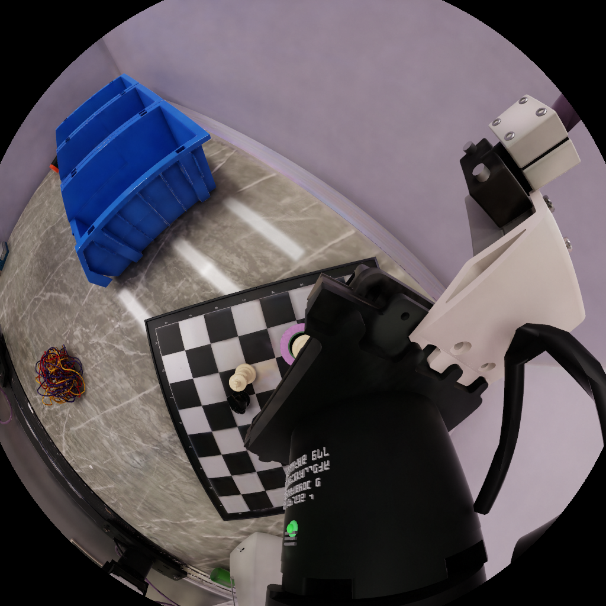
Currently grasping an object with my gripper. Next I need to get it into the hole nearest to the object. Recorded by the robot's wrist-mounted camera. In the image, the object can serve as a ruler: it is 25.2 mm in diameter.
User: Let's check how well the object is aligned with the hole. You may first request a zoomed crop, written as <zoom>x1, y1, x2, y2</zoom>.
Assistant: <zoom>250, 290, 350, 390</zoom>
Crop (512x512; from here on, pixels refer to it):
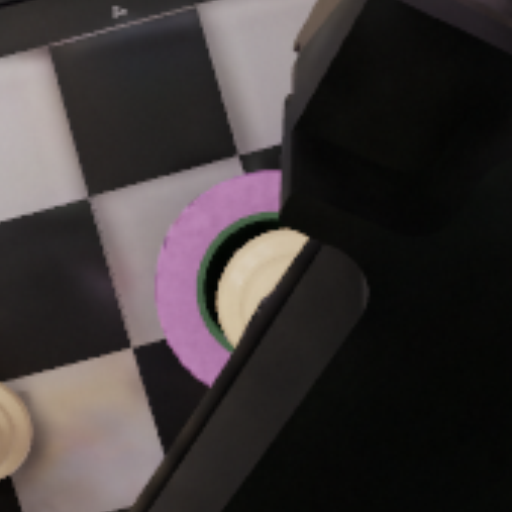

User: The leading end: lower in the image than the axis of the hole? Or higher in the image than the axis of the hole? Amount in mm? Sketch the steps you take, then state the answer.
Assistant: Leading end at (286, 297), hole at (273, 288)
Gap along the axis ≈ 20.9 mm
Pushed straight in, it lands at (275, 289)
Its miss has a component of 1.0 px down in the image
Scale that way ≈ 5.14 px/mm
Offset = 1.0 / 5.14 = 0.2 mm
So: lower, 0.2 mm
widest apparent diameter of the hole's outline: 140 px
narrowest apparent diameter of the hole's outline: 138 px
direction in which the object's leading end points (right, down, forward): [-0.17, -0.04, 0.98]
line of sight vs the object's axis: 17°
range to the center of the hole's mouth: 22.9 cm
